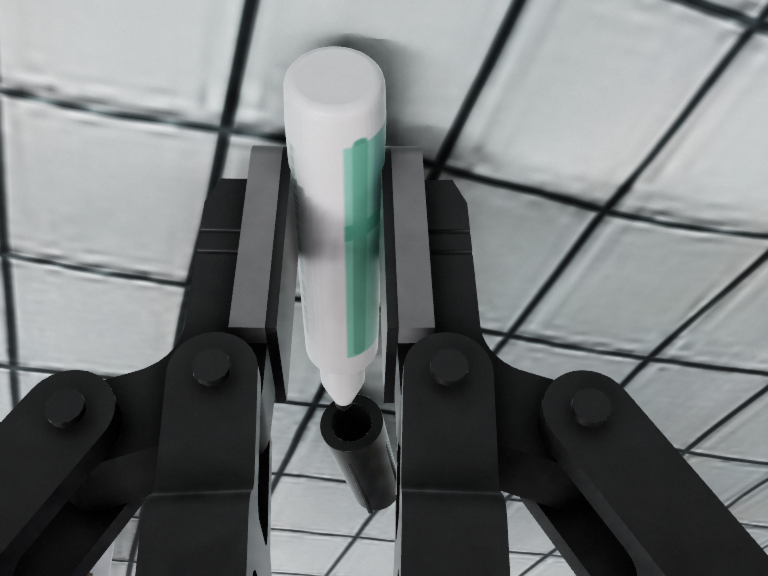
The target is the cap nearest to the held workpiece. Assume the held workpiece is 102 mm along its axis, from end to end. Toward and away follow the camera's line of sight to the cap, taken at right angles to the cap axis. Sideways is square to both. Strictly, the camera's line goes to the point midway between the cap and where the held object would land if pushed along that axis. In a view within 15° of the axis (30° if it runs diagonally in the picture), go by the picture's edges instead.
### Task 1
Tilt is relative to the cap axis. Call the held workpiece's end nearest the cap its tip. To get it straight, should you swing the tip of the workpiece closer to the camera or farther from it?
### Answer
closer
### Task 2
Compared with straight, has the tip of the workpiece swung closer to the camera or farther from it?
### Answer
farther
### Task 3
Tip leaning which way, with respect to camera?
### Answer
Away from the camera.
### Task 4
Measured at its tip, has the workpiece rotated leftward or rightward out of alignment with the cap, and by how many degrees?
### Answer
Leftward, 9°
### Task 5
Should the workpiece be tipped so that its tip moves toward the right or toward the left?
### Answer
Its tip should move toward the right.
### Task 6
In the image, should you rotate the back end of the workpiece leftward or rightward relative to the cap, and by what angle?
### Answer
Leftward, 9°
